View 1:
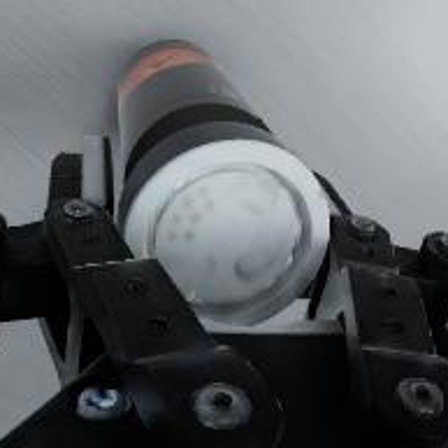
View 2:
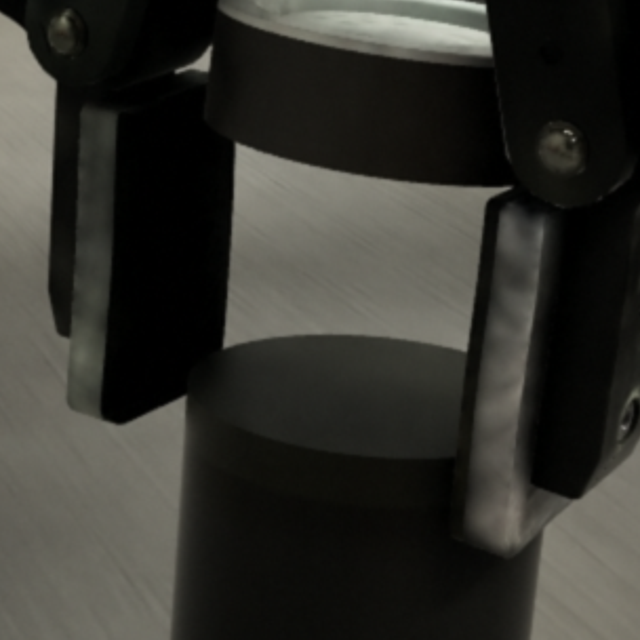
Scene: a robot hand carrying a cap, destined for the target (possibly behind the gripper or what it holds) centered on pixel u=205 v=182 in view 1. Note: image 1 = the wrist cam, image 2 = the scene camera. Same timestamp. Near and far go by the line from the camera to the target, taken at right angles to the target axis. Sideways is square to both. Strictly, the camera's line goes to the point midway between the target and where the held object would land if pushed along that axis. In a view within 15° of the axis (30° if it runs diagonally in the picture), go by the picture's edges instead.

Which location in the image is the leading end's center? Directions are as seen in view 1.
[215, 216]
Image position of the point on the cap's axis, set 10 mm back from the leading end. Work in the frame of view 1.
[225, 238]
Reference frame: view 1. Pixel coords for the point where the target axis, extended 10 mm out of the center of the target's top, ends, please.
[211, 199]
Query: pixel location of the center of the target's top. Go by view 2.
[372, 391]
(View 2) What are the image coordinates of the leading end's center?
[390, 137]
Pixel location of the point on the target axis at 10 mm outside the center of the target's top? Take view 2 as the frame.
[379, 303]
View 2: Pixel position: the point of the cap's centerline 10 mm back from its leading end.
[403, 45]
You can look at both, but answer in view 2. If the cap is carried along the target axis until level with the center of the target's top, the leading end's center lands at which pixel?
[370, 377]
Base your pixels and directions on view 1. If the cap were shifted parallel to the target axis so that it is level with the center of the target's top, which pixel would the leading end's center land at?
[198, 167]
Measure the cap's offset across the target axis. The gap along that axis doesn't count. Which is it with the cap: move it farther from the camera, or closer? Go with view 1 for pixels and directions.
Move it farther from the camera, 5 mm.
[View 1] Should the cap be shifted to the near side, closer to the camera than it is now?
No
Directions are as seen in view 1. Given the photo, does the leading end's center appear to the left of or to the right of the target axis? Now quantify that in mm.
0 mm
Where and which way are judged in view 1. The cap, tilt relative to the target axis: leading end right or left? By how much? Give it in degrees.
3° left
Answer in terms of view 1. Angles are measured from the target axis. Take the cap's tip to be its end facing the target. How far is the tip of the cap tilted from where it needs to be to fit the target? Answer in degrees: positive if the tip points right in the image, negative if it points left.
-3°
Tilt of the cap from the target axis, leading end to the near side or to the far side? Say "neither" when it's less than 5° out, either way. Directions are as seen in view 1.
neither
